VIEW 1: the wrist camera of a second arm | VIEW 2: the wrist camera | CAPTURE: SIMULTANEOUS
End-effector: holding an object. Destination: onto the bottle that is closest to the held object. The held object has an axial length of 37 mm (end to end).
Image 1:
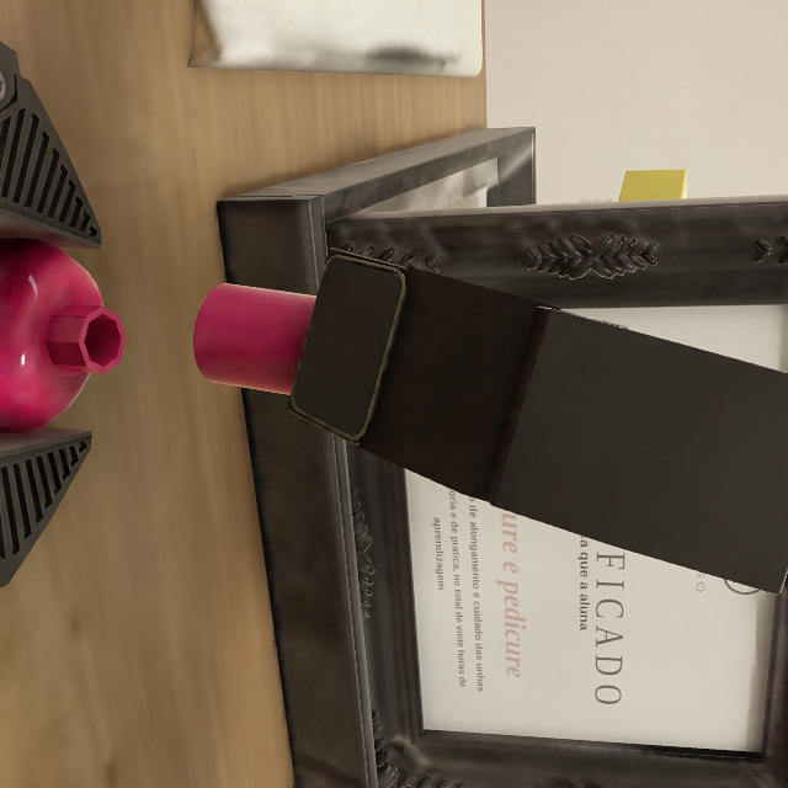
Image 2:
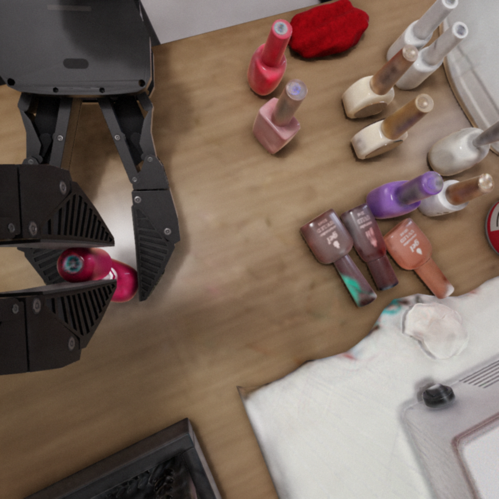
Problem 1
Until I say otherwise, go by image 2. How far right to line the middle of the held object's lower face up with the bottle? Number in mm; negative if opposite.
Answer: -2

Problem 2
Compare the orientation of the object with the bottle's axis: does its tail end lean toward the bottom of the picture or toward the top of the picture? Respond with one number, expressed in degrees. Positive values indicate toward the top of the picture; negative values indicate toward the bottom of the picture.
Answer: -5.0

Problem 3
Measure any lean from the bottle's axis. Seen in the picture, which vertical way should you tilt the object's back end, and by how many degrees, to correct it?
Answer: Up, 5.0°

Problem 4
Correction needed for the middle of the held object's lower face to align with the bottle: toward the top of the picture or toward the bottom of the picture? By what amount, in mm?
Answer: 6 mm down

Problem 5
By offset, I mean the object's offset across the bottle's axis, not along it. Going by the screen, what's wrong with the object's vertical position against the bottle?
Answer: It's high
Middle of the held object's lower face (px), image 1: [218, 332]
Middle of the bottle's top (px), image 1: [103, 340]
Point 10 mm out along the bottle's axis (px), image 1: [143, 342]
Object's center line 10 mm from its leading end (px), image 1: [267, 340]
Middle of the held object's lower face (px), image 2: [95, 263]
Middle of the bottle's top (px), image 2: [102, 277]
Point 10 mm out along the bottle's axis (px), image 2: [98, 276]
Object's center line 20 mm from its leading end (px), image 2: [84, 264]
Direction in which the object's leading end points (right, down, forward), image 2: [-0.09, 0.02, 1.00]
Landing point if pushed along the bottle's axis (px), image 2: [105, 267]
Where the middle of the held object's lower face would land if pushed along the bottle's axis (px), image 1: [82, 325]
